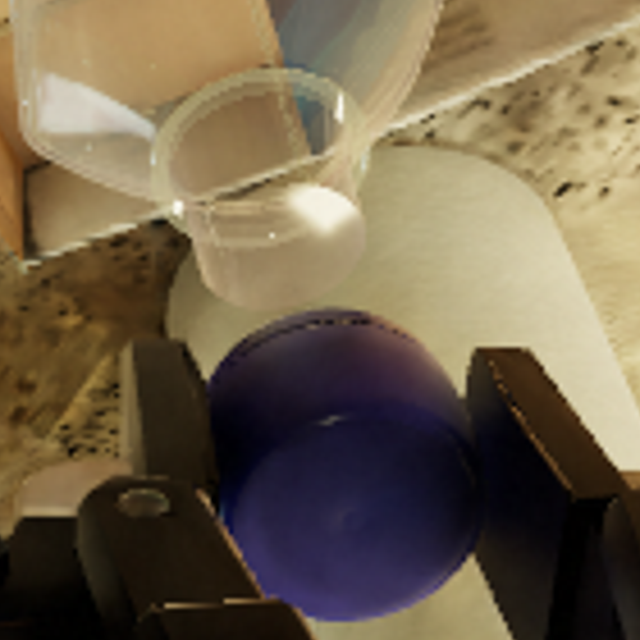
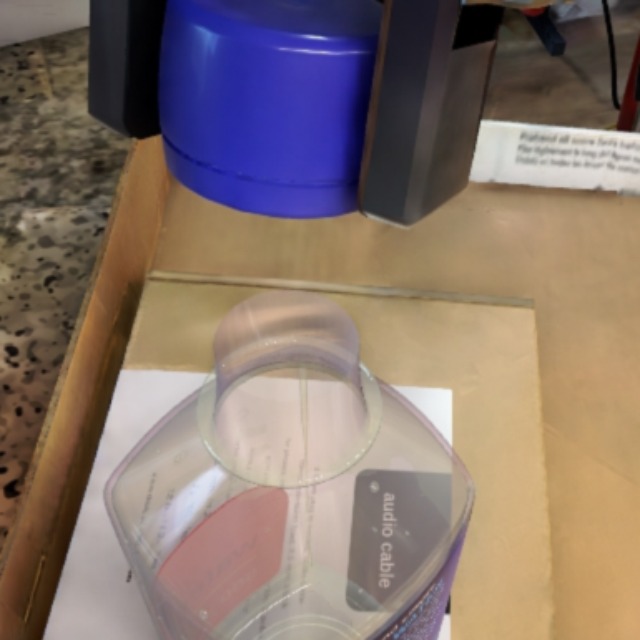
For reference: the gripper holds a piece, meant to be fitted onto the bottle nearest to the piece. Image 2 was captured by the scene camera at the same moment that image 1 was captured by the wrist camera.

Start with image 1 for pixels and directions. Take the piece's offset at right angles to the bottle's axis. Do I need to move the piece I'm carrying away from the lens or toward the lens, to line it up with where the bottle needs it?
I need to move it away from the lens.

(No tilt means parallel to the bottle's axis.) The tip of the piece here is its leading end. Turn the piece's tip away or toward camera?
toward
